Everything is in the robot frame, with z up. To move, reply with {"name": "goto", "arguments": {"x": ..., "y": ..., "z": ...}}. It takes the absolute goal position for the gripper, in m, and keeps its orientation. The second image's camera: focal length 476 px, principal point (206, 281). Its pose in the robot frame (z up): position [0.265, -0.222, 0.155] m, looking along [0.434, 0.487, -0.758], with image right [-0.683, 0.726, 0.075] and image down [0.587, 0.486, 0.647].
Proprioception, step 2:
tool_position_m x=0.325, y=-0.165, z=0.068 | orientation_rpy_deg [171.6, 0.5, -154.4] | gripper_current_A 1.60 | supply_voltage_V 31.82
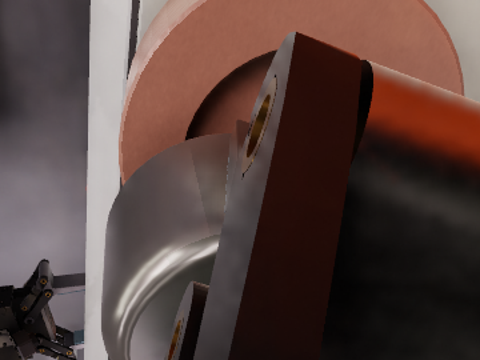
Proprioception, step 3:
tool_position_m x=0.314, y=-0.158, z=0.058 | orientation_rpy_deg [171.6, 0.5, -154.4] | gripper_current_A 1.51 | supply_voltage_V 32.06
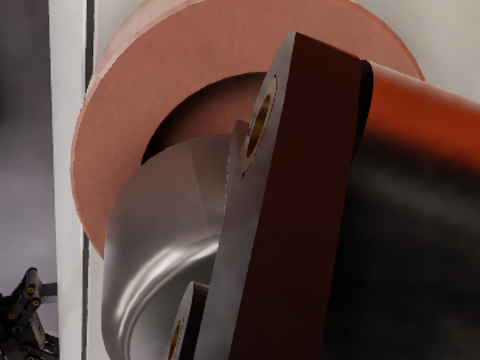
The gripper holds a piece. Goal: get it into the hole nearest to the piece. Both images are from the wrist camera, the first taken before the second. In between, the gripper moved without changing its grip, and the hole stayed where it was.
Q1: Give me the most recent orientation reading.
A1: [171.6, 0.5, -154.4]

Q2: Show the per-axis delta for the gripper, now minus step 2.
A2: x=-0.011, y=0.007, z=-0.010
